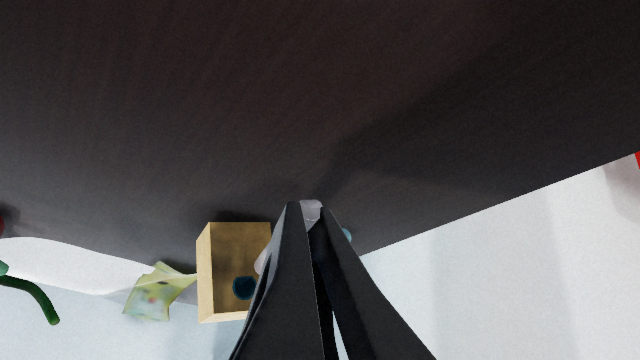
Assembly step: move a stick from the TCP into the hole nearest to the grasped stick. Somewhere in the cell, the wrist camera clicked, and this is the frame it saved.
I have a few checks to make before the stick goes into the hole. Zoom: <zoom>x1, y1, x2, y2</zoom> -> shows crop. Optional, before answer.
<zoom>190, 220, 290, 320</zoom>
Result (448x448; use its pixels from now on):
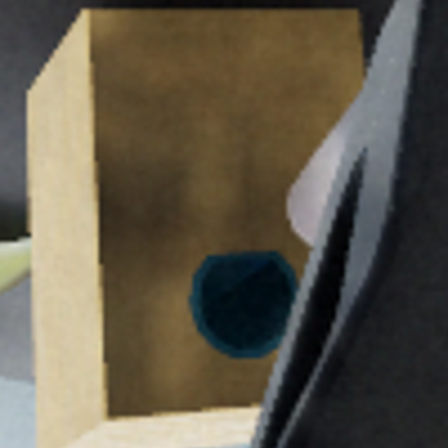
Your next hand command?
Tilt the stick's rear end 5° to the right and 3° toward the bottom of the picture, pivoting on its leading end. Shift the stick 3.0 mm to the left and 5.5 mm toward the bottom of the picture. Then slide it straight in.
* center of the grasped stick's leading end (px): (331, 206)
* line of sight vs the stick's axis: 21°
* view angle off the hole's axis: 19°
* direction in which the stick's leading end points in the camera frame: [-0.34, 0.46, 0.82]
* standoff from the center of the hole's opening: 13.8 mm
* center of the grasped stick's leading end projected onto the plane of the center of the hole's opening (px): (283, 242)
